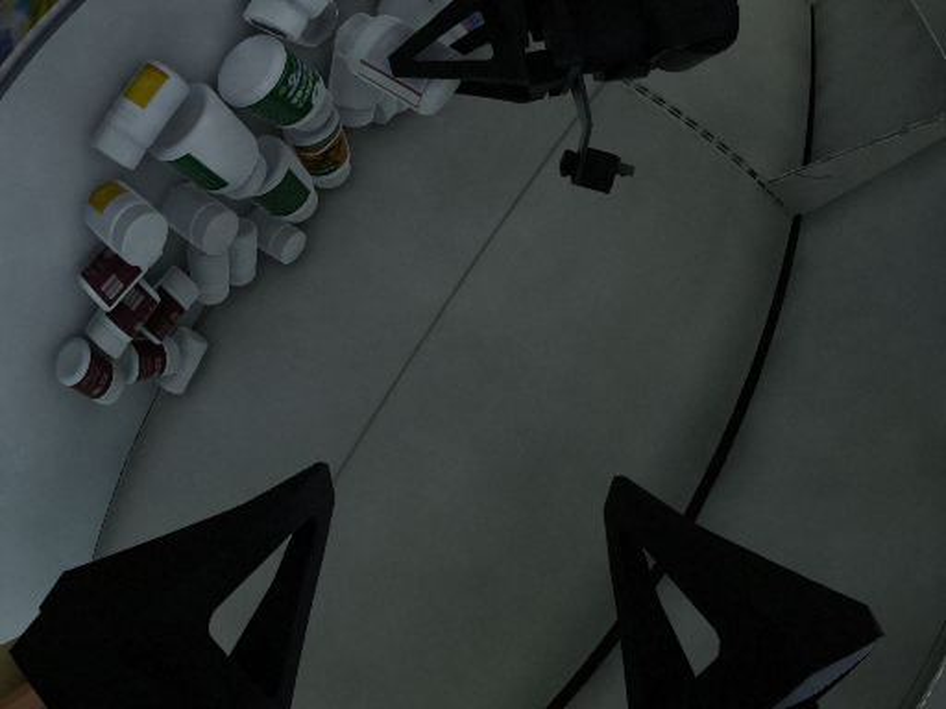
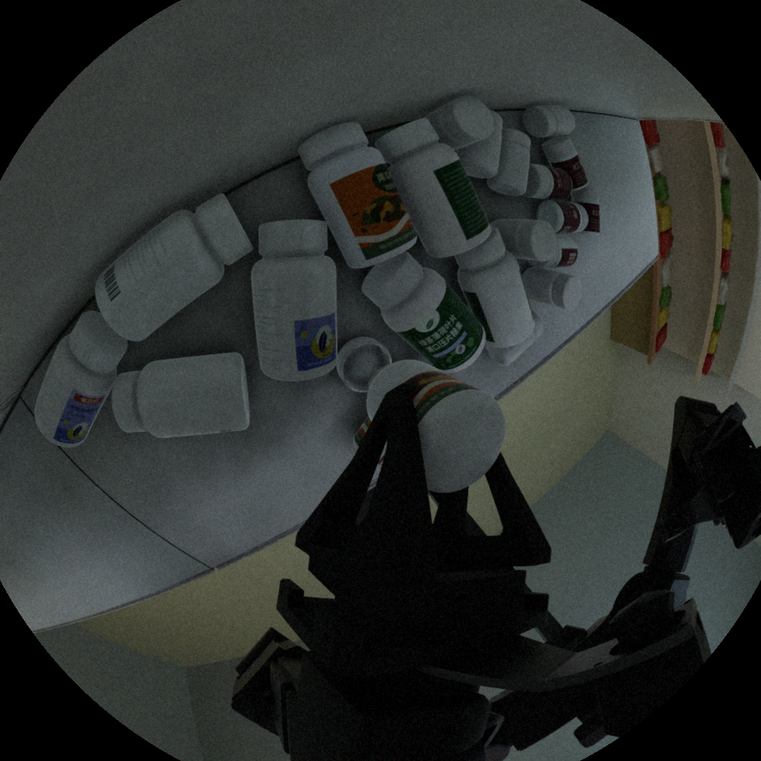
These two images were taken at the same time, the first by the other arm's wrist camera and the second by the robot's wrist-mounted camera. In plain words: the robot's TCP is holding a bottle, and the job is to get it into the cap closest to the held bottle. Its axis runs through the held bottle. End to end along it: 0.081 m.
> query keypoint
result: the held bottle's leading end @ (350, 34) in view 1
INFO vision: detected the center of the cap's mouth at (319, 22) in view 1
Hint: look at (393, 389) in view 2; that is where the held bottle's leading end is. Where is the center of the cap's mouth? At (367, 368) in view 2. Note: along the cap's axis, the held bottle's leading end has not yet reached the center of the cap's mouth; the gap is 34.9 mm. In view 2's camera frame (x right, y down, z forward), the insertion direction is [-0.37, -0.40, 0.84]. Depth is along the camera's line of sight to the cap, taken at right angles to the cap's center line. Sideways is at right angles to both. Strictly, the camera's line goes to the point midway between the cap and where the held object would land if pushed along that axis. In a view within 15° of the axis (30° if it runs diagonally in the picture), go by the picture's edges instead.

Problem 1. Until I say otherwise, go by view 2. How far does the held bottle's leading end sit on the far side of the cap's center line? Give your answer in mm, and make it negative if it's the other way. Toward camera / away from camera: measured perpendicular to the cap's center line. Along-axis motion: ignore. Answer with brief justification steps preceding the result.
View 2: leading end at (393, 389), cap at (367, 368)
View 1: leading end at (350, 34), cap at (319, 22)
Let g be the gap along the axis, d the offset away from view 2's camera, and s the offset to the right in view 2
s ≈ 2.9 mm
In view 2 it looks 20.7 mm out along the axis: 0.5 g + 0.87 d - 0.01 s = 20.7
In view 1 it looks 23.6 mm out along the axis: 0.76 g - 0.57 d - 0.31 s = 23.6
Solving: g = 35.0 mm, d = 3.7 mm
=> 3.7

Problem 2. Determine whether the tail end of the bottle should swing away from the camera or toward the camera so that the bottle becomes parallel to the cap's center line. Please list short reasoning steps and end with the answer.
If it were straight, the bottle would be seen about 36° from end-on
It's seen about 28° from end-on
Its tail end leans 36 - 28 = 8° toward the camera, so its leading end points away from the camera
=> away
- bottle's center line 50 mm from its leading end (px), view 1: (409, 65)
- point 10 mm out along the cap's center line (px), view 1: (329, 25)
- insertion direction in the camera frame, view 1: [-0.84, -0.54, -0.01]
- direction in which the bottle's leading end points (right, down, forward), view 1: [-0.81, -0.57, -0.16]
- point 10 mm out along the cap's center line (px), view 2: (372, 373)
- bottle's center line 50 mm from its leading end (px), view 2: (430, 420)
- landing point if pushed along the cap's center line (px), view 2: (373, 368)
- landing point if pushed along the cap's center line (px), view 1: (314, 22)

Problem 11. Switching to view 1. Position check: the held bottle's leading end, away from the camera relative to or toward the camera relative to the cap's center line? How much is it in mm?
toward, 4.8 mm

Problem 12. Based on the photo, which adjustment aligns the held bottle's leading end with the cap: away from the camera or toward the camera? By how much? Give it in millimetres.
away, 4.8 mm
